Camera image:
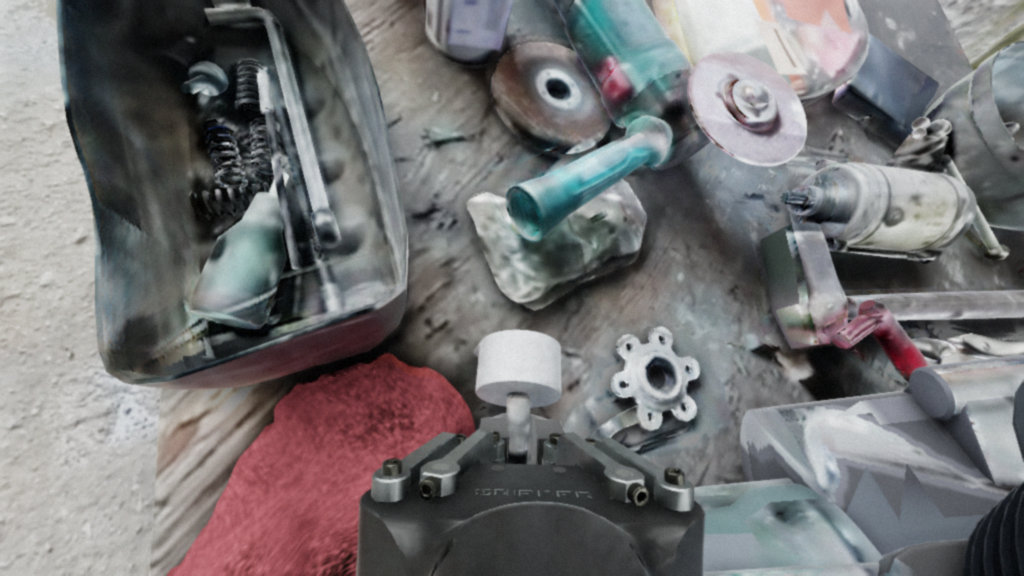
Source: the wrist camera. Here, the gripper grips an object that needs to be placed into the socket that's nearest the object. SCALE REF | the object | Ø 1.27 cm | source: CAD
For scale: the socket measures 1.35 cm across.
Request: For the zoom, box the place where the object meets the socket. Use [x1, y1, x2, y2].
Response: [470, 350, 590, 470]
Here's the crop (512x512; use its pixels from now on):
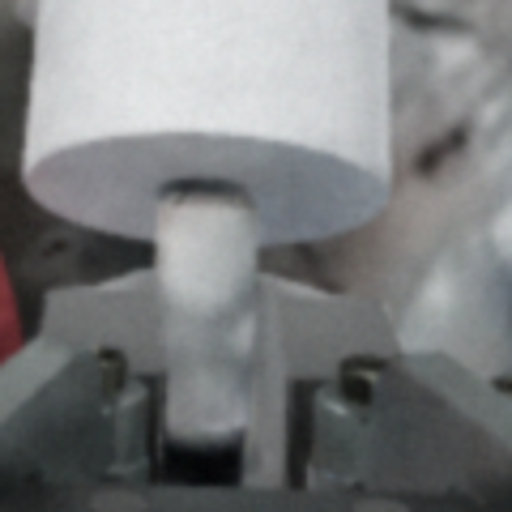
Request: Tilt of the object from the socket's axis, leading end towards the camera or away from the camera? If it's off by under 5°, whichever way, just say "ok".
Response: Towards
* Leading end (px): [208, 194]
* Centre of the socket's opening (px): [205, 194]
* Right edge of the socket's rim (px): [258, 196]
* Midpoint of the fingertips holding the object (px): [202, 291]
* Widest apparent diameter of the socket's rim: 104 px
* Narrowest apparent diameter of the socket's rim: 32 px
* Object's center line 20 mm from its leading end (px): [203, 360]
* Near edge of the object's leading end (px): [209, 193]
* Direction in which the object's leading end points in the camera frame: [0.04, -0.97, 0.26]
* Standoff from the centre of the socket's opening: 0.001 m
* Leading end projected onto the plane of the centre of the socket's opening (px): [209, 182]
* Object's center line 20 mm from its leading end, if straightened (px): [202, 356]
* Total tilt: 17°
